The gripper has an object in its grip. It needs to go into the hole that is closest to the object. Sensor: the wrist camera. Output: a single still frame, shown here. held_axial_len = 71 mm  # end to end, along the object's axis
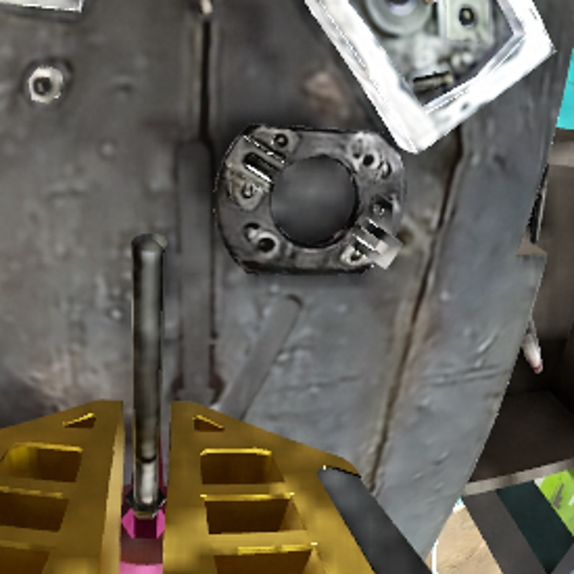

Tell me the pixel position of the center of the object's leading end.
[145, 506]

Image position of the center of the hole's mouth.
[145, 521]

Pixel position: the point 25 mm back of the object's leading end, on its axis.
[146, 443]

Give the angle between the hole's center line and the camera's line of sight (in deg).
39

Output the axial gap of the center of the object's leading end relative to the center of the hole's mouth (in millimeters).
5

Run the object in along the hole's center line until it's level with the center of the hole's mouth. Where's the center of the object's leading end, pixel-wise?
[145, 520]

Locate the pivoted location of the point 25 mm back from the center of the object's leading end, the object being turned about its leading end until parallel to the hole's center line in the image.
[146, 426]

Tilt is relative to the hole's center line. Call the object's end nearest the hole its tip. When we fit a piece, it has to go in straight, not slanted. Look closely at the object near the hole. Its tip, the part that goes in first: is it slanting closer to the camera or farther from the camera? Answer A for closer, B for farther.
B

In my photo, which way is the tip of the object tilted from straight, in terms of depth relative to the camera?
Away from the camera
